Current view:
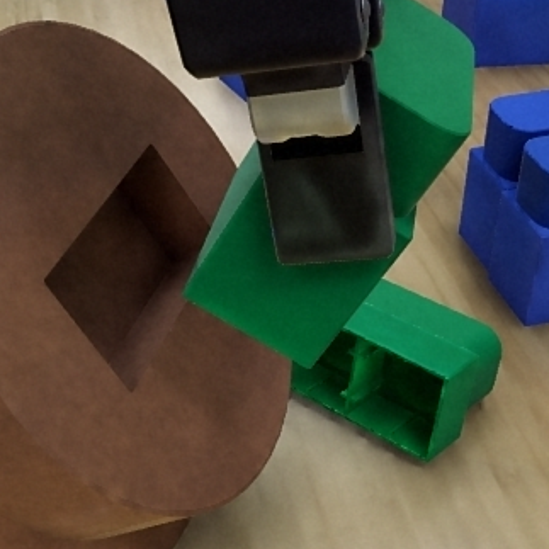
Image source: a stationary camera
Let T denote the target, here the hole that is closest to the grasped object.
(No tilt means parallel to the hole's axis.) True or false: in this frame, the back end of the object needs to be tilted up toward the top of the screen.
False
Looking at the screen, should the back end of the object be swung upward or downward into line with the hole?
downward
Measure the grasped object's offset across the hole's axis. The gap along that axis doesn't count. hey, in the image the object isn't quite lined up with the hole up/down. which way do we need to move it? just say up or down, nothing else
up
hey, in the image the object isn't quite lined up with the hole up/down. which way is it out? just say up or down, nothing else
down
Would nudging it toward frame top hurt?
No
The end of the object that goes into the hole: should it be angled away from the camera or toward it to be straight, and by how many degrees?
Toward the camera, 3°
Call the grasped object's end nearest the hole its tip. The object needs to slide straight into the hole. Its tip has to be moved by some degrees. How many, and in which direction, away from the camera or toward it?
3 degrees, toward the camera.
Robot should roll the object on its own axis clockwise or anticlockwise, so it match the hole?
clockwise
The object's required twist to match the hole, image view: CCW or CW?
CW
